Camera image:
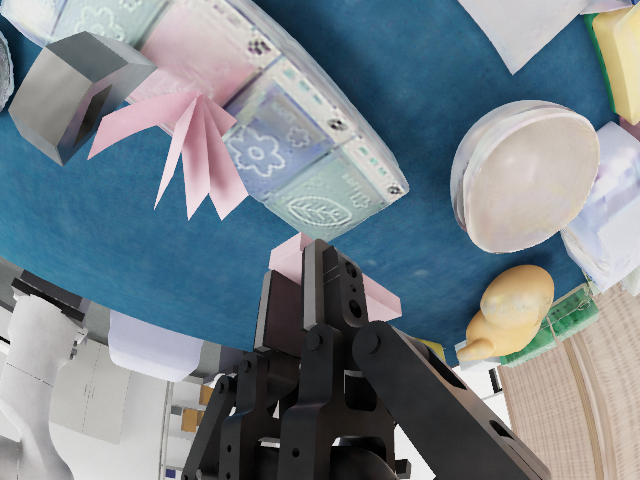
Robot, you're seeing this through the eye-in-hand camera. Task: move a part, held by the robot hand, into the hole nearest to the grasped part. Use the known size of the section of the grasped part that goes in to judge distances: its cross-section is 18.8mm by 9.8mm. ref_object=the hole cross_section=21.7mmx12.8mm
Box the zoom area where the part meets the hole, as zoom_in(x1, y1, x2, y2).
zoom_in(20, 10, 360, 350)
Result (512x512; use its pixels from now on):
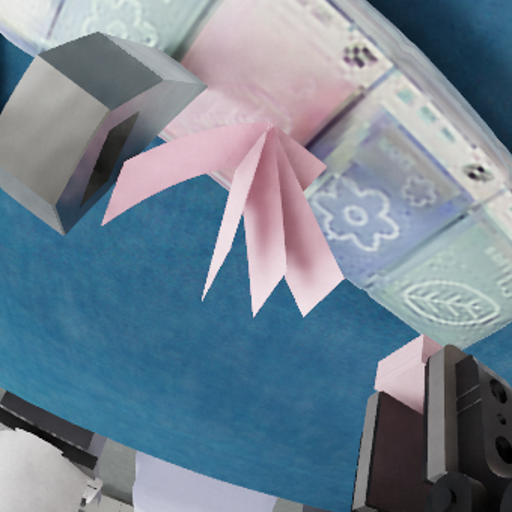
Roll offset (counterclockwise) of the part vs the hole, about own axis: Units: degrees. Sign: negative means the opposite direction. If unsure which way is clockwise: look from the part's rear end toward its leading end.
6
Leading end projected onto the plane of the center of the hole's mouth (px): (105, 159)
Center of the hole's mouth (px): (108, 158)
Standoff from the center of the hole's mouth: 87.8 mm
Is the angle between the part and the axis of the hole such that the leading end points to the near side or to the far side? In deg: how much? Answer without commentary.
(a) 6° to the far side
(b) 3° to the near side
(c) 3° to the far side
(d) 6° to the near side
c
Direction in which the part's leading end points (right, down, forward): [-0.69, -0.48, -0.55]
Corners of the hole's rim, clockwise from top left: (109, 130), (142, 108), (108, 180), (79, 208)
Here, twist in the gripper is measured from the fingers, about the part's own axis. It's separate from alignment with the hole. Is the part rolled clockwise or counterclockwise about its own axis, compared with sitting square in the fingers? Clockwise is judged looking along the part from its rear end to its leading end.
Counterclockwise
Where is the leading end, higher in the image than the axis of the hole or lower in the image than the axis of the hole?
Lower
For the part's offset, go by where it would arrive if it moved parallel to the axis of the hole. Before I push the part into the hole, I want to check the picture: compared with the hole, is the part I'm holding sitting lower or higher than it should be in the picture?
lower
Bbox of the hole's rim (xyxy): [79, 108, 142, 208]
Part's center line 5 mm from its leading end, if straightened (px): (411, 370)
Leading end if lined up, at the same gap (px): (397, 358)
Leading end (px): (398, 362)
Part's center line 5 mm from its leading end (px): (412, 370)
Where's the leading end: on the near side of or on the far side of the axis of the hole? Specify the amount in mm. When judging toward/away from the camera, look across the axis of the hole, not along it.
Near side, 1.6 mm
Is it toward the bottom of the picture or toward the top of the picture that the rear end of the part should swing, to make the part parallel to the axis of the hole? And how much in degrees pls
Down, 1°
